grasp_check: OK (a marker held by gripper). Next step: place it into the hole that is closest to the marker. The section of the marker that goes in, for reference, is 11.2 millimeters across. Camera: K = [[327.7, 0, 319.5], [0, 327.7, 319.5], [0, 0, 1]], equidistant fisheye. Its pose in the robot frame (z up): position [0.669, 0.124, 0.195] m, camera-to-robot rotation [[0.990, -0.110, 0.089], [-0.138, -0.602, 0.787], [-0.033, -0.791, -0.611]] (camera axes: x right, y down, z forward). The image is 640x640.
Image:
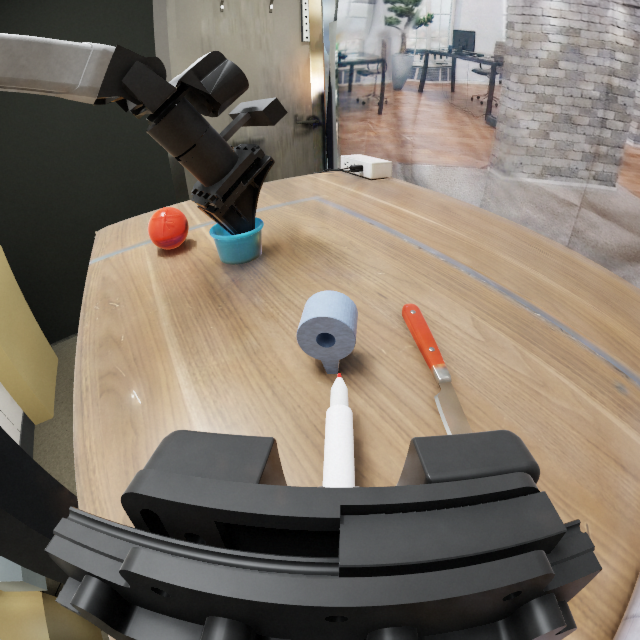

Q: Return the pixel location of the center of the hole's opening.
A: [325, 340]
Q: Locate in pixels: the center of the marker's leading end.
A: [339, 373]
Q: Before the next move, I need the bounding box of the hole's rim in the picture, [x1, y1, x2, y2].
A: [315, 332, 335, 347]
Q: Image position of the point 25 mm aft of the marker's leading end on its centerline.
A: [339, 398]
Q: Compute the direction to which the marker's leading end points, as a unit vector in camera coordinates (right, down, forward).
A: [0.05, -0.50, 0.87]
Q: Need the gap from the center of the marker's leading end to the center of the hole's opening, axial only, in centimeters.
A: 2.5
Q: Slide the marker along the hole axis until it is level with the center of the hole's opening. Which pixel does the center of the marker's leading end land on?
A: [342, 349]
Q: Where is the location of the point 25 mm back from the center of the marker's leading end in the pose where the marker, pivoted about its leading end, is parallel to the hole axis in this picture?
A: [335, 401]
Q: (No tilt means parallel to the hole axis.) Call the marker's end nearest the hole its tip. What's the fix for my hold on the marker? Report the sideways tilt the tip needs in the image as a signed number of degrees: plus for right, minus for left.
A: 4.6°
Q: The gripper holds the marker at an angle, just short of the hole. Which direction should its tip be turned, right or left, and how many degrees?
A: Right, 4.6 degrees
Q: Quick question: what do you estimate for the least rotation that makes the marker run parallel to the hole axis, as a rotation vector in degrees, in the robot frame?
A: [7, -2, -6]
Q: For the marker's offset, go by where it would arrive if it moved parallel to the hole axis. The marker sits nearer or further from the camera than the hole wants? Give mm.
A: Further, 6 mm.
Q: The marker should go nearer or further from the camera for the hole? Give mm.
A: Nearer, 6 mm.
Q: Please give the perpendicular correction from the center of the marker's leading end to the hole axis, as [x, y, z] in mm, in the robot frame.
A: [-11.9, 3.4, 7.9]
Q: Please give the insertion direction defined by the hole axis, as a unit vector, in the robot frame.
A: [0.27, 0.96, 0.00]
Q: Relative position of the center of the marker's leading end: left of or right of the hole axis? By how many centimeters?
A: 1.3 cm right
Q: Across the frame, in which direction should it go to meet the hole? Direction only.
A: left
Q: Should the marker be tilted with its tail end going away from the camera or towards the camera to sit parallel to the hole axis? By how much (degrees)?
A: 8.4° away
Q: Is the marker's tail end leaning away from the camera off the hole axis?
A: No
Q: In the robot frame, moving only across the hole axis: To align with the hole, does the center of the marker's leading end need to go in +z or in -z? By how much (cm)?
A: 0.8 cm +z
